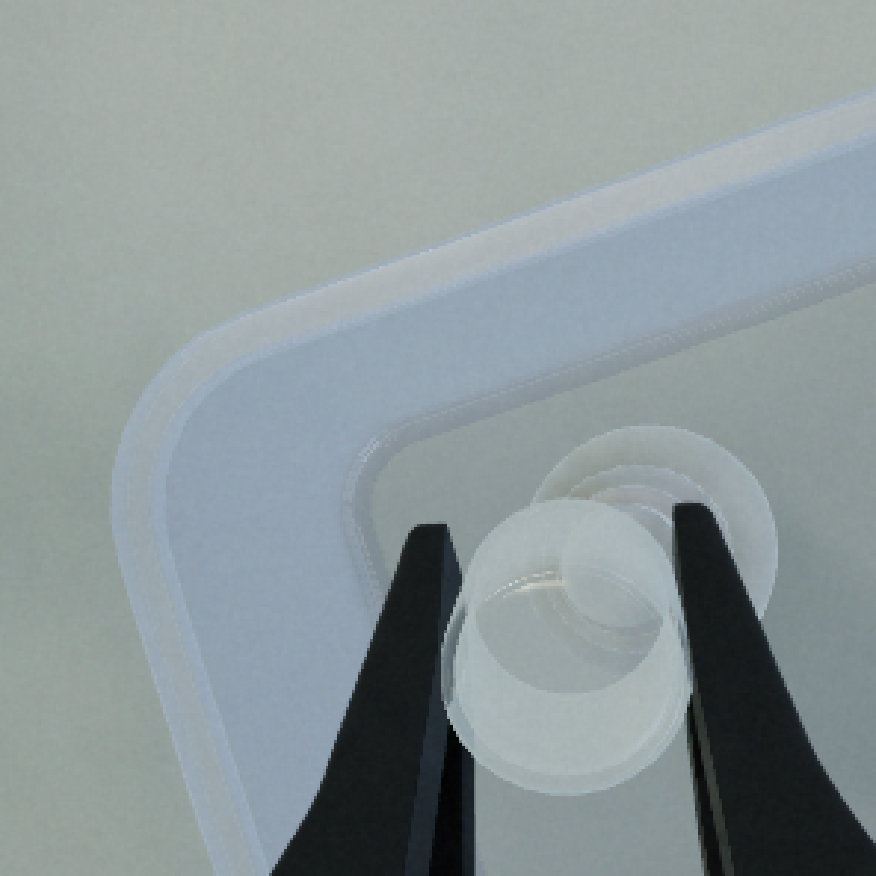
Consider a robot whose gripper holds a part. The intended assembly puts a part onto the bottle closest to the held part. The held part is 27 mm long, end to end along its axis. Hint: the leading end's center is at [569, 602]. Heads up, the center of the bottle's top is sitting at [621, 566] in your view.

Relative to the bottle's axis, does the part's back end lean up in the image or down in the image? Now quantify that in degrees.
Down, 11°

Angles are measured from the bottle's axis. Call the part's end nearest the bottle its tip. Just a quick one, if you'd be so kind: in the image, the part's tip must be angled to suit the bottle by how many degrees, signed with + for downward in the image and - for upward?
+11°

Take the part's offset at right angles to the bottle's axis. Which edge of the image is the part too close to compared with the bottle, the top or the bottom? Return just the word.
bottom

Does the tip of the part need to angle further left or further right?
Further right

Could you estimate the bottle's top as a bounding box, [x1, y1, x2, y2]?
[559, 503, 684, 628]

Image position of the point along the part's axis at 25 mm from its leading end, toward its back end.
[566, 675]

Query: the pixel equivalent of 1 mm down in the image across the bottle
9.2

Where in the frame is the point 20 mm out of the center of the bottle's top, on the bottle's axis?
[604, 574]

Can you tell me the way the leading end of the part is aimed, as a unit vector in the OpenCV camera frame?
[0.07, -0.01, 1.00]

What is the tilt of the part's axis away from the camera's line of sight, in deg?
15°

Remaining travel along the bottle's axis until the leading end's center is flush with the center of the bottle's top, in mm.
Can't tell exactly when looking along the axis: probably 0 to 17 mm. A look from the side would settle it.

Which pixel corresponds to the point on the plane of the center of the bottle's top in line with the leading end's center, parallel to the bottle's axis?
[582, 595]

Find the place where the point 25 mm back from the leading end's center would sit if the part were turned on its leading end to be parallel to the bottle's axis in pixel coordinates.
[536, 620]
